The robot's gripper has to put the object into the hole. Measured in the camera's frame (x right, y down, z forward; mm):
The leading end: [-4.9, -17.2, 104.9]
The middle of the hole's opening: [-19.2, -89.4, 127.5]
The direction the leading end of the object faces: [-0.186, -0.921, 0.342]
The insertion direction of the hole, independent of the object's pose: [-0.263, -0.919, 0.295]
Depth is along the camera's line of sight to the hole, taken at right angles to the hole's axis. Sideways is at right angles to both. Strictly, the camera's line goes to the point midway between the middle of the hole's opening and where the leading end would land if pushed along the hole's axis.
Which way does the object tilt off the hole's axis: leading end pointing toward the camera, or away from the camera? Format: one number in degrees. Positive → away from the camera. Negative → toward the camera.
3

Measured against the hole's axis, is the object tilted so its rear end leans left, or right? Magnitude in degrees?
4° left

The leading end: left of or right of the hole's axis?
Left
